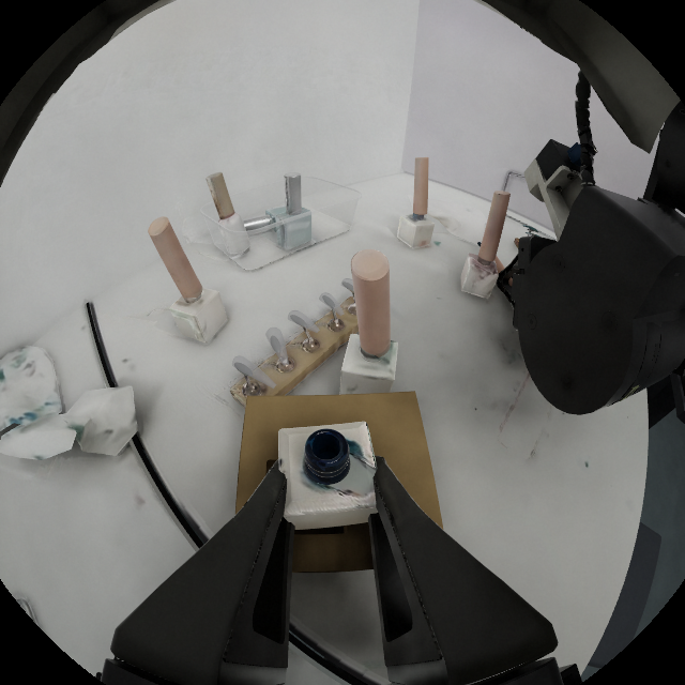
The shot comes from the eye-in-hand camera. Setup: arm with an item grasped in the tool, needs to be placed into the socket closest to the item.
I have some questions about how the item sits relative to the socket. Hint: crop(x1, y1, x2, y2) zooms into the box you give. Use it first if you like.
crop(200, 370, 460, 630)
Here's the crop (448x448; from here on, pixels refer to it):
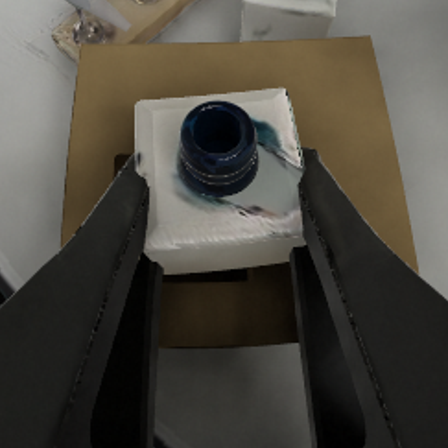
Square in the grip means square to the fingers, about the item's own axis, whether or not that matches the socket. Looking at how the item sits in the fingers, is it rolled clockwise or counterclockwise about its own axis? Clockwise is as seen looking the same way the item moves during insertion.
counterclockwise
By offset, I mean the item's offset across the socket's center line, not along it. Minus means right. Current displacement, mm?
-9.5 mm
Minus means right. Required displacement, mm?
9.5 mm
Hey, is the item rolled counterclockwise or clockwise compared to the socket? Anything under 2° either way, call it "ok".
counterclockwise
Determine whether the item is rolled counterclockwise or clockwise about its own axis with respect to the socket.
counterclockwise
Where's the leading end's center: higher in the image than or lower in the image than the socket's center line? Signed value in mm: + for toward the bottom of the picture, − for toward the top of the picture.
-2.3
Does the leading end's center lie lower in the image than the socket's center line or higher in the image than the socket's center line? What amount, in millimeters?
2.3 mm higher
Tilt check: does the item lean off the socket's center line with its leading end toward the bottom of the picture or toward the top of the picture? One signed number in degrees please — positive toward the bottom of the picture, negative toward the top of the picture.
5
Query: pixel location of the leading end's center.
(222, 207)
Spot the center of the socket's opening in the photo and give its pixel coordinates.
(179, 216)
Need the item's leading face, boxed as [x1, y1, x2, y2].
[152, 142, 299, 275]
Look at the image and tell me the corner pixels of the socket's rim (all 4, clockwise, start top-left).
(114, 153), (245, 152), (253, 280), (110, 281)
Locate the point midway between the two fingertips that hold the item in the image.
(224, 170)
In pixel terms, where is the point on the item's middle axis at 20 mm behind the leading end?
(220, 177)
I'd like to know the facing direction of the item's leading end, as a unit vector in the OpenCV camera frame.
[-0.02, 0.73, 0.69]
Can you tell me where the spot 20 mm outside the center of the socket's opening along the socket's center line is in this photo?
(171, 196)
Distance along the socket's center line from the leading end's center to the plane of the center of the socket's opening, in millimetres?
Hard to tell when looking along the axis: about 0 to 7 mm. A side view would help.
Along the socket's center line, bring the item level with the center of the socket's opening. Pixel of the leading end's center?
(222, 209)
